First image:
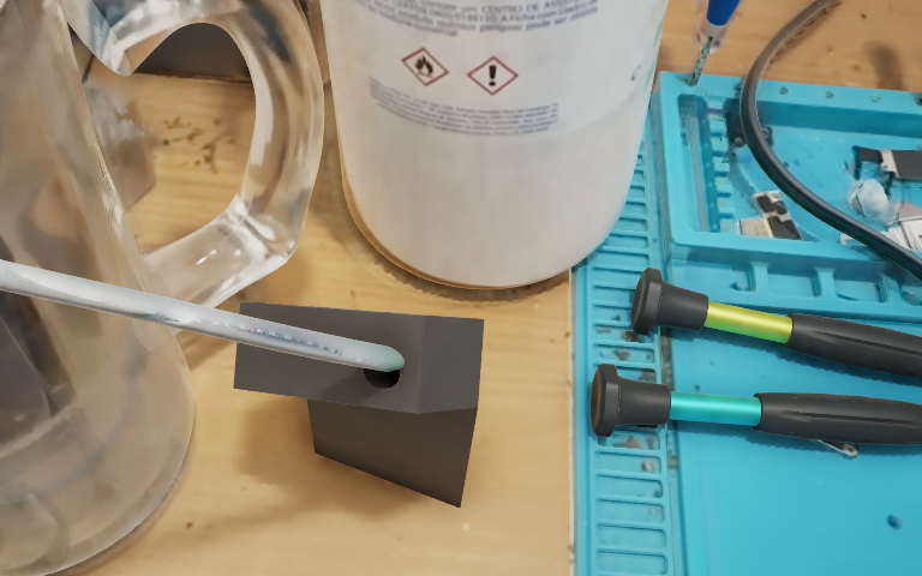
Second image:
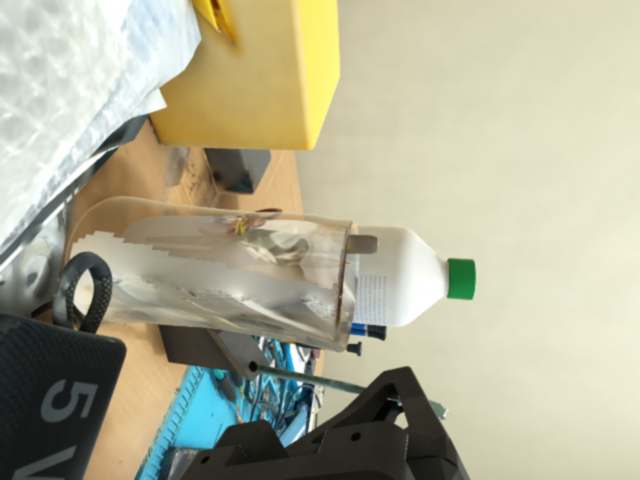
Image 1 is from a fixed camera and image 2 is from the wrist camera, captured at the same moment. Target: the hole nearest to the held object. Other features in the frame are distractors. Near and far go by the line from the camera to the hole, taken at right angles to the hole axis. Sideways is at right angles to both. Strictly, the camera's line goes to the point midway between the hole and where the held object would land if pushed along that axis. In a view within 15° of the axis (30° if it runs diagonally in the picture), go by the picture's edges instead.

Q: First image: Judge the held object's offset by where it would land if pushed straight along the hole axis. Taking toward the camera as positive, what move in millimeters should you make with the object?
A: -4.1 mm
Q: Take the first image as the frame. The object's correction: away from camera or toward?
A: Away from the camera.
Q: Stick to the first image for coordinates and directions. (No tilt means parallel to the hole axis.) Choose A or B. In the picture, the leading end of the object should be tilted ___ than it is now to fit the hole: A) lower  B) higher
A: B
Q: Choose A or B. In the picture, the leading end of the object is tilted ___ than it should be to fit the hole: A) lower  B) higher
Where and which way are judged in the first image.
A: A
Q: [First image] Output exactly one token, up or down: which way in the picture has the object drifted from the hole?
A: up
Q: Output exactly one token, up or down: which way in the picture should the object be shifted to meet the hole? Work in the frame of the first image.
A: down
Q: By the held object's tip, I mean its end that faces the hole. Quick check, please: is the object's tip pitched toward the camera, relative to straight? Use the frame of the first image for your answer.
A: Yes
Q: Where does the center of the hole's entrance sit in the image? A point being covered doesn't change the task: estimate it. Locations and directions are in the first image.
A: [381, 371]
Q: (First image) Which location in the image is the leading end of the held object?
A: [395, 360]
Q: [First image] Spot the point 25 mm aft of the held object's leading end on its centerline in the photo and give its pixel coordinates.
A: [298, 341]
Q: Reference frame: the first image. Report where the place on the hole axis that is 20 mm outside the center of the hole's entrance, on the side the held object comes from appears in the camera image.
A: [313, 373]
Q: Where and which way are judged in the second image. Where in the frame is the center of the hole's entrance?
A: [253, 366]
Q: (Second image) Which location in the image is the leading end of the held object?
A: [259, 368]
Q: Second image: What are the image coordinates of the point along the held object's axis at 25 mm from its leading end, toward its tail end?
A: [279, 373]
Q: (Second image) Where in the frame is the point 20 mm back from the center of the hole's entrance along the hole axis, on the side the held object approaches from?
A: [267, 375]
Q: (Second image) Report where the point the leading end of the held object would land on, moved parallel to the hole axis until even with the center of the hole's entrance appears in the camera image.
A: [258, 368]
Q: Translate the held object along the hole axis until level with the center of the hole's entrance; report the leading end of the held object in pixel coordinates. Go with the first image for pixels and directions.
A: [399, 360]
